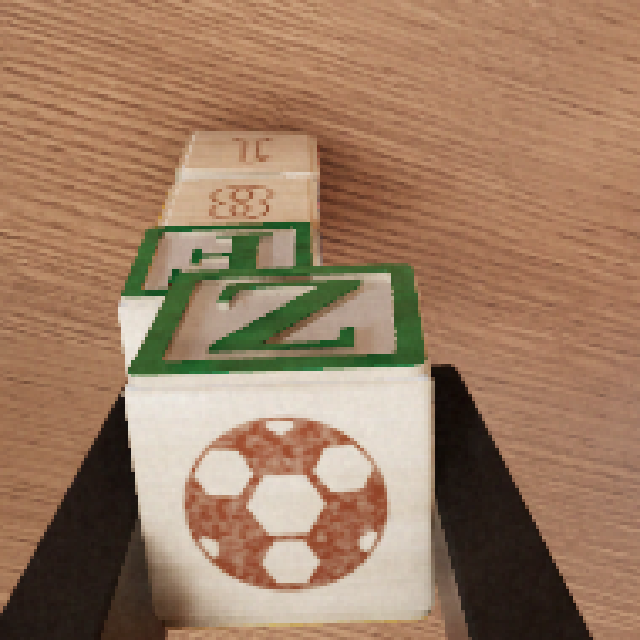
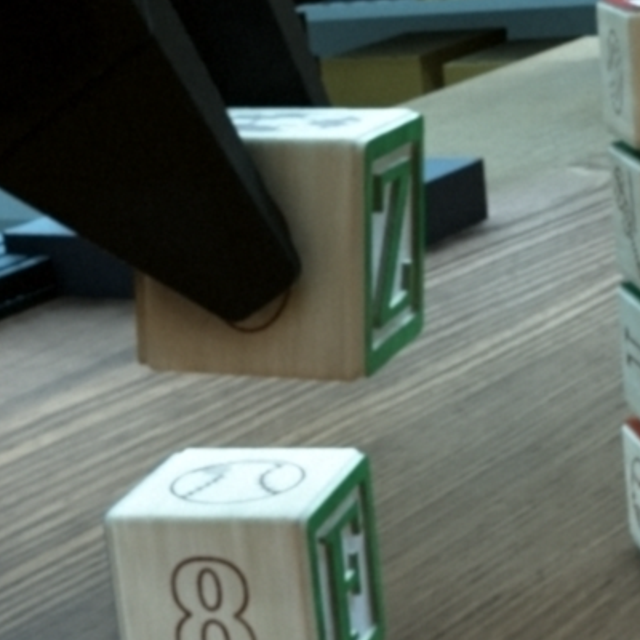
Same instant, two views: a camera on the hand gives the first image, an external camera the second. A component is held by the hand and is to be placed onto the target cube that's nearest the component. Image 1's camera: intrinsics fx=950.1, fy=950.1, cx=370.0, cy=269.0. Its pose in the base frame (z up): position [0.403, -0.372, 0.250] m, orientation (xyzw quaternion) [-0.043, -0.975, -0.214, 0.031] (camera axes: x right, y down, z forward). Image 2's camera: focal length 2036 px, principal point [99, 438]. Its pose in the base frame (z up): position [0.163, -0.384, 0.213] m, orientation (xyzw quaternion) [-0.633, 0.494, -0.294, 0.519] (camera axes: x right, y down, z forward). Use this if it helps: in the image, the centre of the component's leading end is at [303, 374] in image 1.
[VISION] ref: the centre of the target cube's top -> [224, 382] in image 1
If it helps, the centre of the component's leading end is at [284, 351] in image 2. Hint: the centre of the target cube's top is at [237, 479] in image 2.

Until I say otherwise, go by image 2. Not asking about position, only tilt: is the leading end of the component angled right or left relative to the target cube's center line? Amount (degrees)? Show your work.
Leading end at [284, 351]
20 mm back along its center line: [282, 198]
If it were straight, that would be at [267, 200]
The difference has a component of 15.8 px right
At about 7.93 px/mm, that's 15.8 / 7.93 = 2.0 mm
Its back end leans asin(2.0 / 20) = 6° that way, so its leading end points left
Answer: 6° left
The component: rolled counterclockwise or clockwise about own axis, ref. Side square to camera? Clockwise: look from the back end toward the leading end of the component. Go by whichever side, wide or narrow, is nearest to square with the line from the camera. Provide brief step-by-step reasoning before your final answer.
Across its leading end, its midline runs from [177, 346] to [396, 357]
Square to the camera, that would run from [170, 354] to [400, 349]
So it's rolled about 18° clockwise
Answer: clockwise
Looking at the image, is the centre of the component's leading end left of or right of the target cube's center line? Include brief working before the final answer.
Leading end at [284, 351], target cube at [237, 479]
Gap along the axis ≈ 22.0 mm
Pushed straight on, it lands at [303, 511]
Its miss has a component of 61.8 px right
Scale that way ≈ 7.34 px/mm
Offset = 61.8 / 7.34 = 8.4 mm
Answer: right
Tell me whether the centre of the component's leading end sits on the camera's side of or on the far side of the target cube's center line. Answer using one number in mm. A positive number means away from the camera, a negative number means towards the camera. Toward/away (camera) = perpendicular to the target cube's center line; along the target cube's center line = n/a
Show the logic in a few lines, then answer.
Image 2: leading end at [284, 351], target cube at [237, 479]
Image 1: leading end at [303, 374], target cube at [224, 382]
Let g be the gap along the axis, d the offset away from image 2's camera, and s the offset to the right in image 2
s ≈ 8.4 mm
In image 2 it looks 15.6 mm out along the axis: 0.95 g + 0.32 d = 15.6
In image 1 it looks 9.9 mm across the axis (right is positive): -0.86 d - 0.52 s = 9.9
Solving: g = 22.0 mm, d = -16.6 mm
Answer: -16.6
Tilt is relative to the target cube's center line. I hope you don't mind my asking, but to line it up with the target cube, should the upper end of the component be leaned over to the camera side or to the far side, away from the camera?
Camera side
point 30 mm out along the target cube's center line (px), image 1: [209, 506]
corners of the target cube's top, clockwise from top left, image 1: [114, 299], [317, 291], [323, 456], [137, 466]
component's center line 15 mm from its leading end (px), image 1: [295, 432]
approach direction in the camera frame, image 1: [-0.08, -0.41, 0.91]
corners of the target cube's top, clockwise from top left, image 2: [99, 515], [177, 445], [369, 444], [305, 518]
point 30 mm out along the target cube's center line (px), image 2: [211, 272]
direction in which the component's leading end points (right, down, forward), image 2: [0.04, 0.96, 0.26]
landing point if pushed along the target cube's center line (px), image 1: [300, 298]
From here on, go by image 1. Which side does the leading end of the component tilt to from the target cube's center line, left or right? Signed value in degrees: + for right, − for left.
4
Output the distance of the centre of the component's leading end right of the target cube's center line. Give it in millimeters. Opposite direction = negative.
10.9
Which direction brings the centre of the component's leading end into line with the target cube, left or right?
left
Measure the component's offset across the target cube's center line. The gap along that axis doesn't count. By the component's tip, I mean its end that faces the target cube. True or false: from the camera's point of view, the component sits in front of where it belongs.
True
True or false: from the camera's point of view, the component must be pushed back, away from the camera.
True
